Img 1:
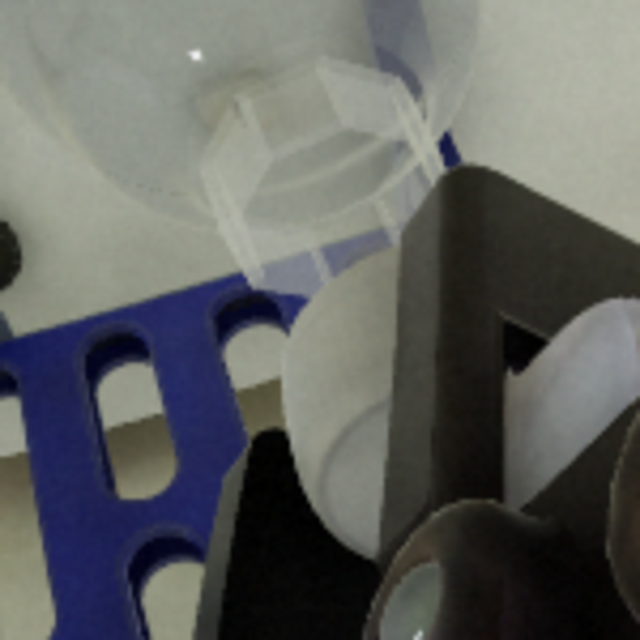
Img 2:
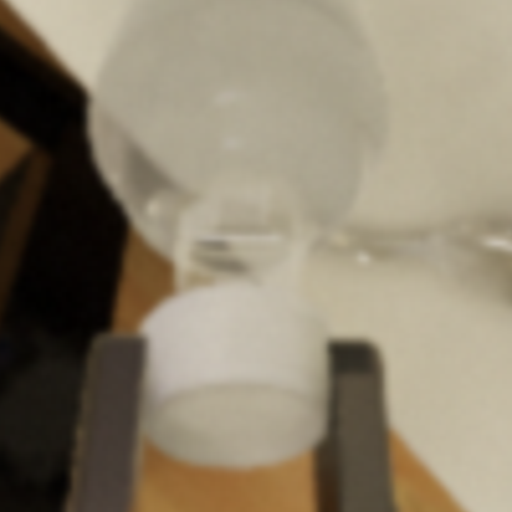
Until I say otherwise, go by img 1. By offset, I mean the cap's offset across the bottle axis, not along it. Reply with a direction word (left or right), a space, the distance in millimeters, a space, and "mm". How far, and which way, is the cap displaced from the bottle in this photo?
right 3.2 mm
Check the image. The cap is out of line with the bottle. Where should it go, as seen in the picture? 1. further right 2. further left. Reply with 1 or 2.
2
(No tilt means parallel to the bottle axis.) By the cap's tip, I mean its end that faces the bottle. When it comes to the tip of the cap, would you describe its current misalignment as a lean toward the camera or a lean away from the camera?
Away
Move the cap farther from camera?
No
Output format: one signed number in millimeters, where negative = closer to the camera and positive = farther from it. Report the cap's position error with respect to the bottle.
3.0
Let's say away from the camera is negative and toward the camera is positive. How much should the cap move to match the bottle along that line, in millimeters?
+3.0 mm
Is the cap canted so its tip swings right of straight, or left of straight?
Right
